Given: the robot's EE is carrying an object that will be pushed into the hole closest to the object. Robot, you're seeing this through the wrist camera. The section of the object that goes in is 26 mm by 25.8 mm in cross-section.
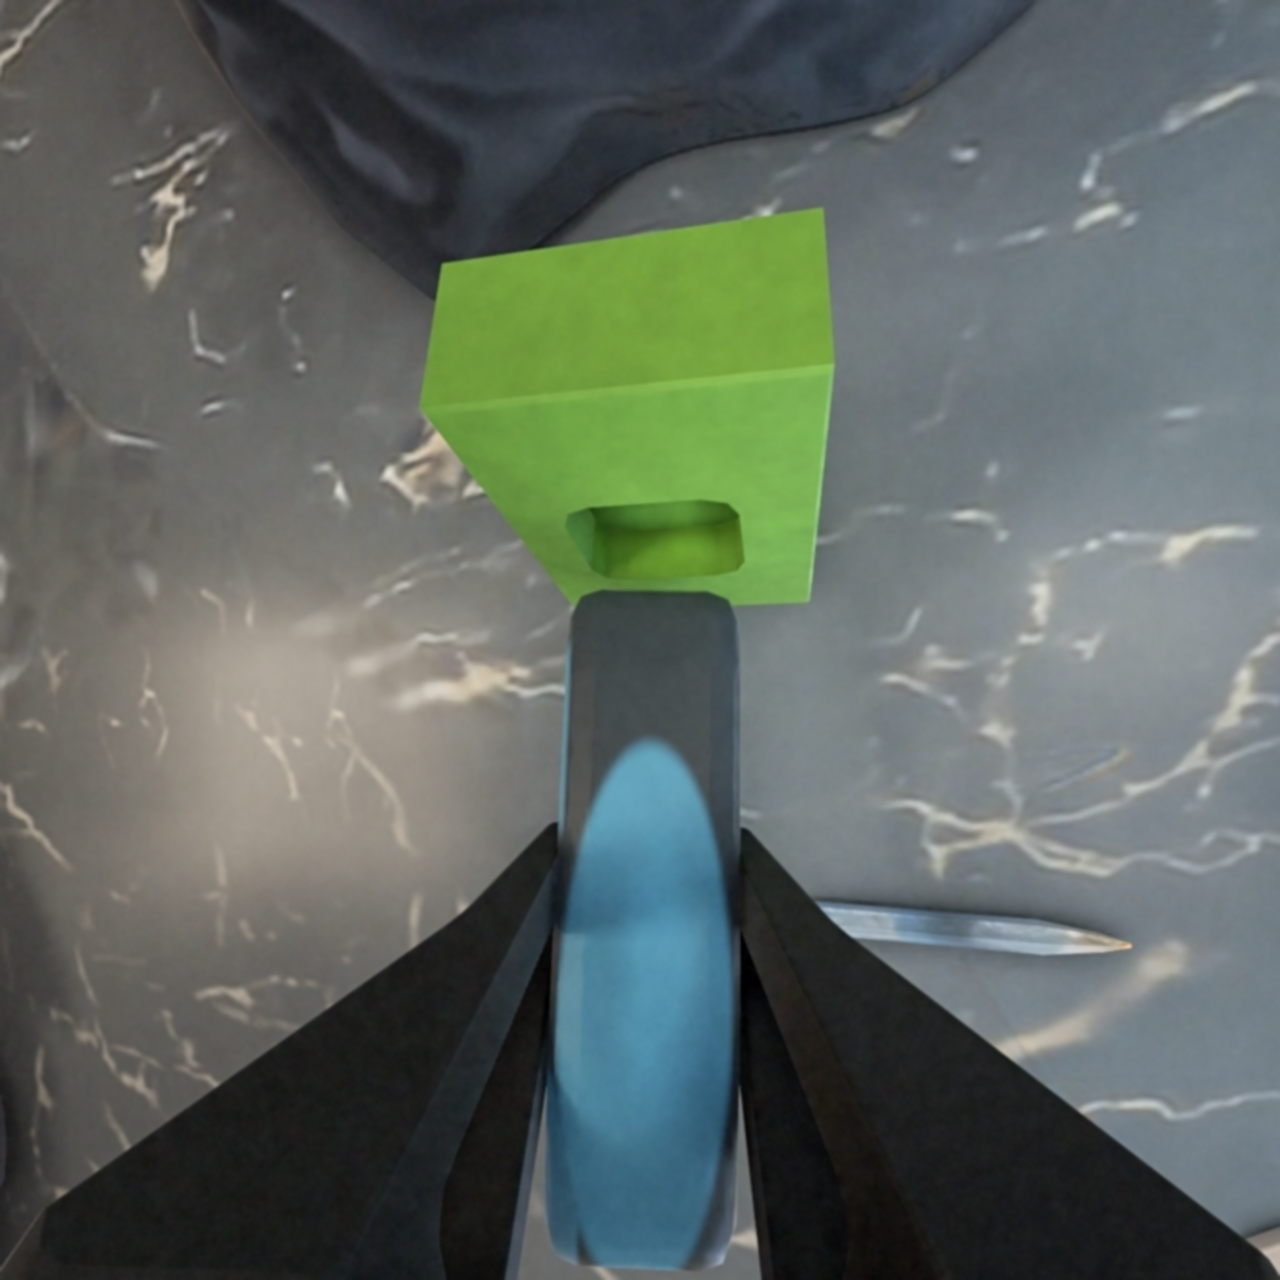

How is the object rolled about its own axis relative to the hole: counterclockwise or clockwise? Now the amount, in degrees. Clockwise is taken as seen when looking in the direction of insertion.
10.0 degrees clockwise
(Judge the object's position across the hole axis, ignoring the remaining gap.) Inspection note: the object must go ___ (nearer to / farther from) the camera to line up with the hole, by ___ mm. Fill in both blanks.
Nearer to, 4.1 mm
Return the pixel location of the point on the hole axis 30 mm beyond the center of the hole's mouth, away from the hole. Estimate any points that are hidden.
(654, 726)
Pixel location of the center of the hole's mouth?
(658, 544)
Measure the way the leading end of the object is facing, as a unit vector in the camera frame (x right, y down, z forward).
[0.03, -0.98, 0.19]
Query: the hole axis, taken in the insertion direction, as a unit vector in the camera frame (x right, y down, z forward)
[0.03, -0.95, 0.32]
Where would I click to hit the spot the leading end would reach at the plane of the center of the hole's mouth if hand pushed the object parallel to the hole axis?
(656, 555)
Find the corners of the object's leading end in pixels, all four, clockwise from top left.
(577, 581), (732, 584), (718, 617), (591, 614)
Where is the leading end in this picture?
(654, 600)
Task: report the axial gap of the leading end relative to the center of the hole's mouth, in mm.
8.2
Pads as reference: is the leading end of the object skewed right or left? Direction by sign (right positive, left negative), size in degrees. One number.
0.2
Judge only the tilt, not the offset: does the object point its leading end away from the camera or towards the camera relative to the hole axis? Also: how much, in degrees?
7.6 degrees towards
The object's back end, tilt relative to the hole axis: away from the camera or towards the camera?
away
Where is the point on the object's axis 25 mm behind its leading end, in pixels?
(651, 754)
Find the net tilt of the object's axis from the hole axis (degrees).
7.6
